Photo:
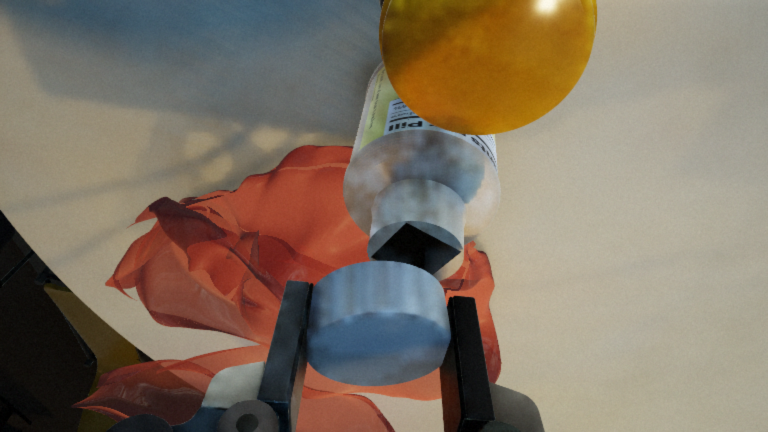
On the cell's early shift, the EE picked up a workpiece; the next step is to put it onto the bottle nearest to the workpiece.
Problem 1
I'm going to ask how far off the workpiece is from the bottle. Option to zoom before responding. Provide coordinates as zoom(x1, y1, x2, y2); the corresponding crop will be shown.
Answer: zoom(230, 120, 540, 430)
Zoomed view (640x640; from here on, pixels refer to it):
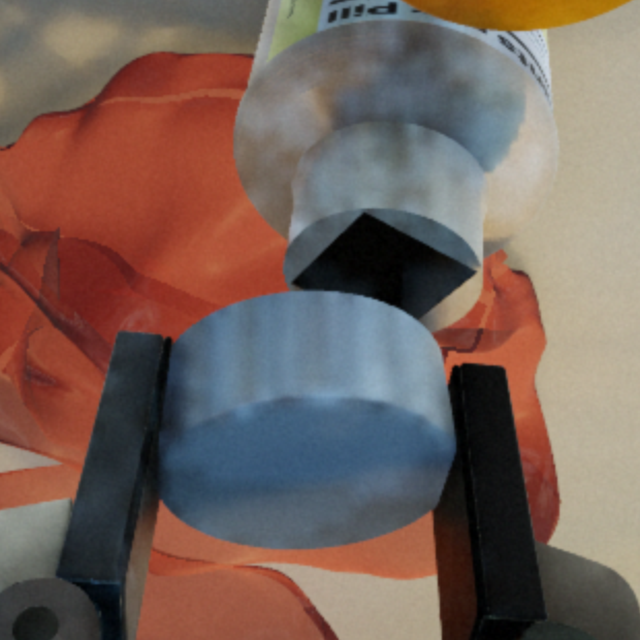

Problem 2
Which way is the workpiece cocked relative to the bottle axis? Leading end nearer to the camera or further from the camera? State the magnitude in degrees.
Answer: Further, 0.8°

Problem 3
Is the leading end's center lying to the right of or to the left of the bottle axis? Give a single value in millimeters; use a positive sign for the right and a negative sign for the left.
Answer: -10

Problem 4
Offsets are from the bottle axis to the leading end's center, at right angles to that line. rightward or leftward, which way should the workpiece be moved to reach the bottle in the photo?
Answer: rightward

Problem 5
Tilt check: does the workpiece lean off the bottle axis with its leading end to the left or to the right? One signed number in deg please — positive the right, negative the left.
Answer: -9.7
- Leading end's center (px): (302, 380)
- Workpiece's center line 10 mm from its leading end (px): (306, 443)
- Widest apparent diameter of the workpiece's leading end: 283 px
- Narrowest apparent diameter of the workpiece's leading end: 163 px
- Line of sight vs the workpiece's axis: 55.6°
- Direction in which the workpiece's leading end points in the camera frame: [-0.06, -0.71, 0.70]
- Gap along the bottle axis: 22 mm
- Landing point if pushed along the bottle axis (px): (320, 263)
